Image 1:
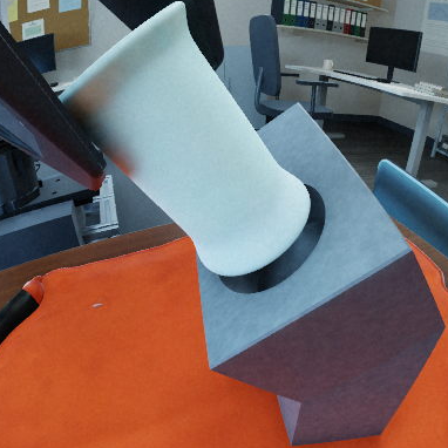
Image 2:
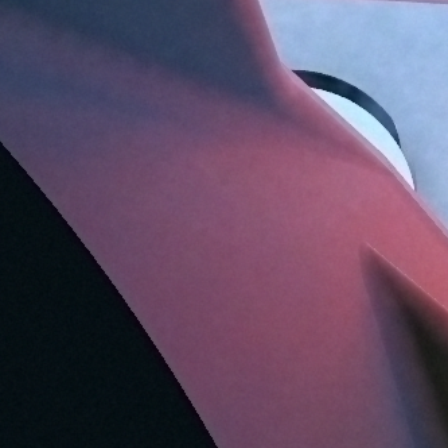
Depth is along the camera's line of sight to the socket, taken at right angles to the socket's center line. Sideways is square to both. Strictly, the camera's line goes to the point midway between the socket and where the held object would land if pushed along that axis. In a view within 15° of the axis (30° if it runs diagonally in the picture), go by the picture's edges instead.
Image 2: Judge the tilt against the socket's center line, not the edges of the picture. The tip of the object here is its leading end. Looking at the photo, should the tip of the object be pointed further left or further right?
It should be pointed further left.
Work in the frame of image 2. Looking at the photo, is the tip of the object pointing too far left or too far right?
It's pointing too far right.
